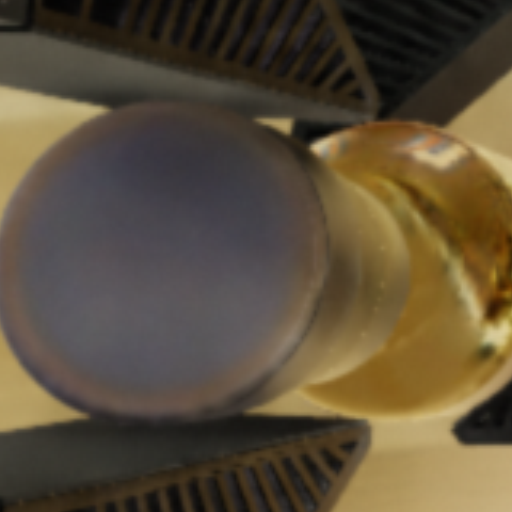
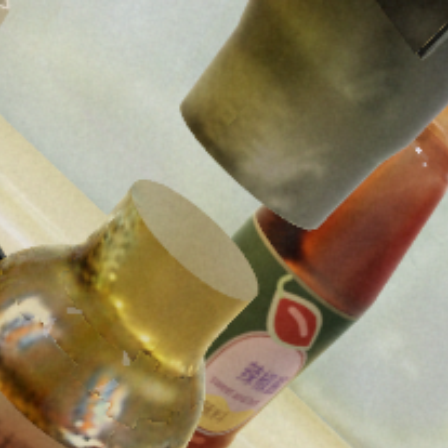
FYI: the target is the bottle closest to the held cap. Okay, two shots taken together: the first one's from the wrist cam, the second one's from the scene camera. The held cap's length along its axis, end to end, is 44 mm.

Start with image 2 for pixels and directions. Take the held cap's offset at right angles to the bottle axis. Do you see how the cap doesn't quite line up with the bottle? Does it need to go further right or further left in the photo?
It needs to go further right.
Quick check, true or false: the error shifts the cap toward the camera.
False
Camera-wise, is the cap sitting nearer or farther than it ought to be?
farther
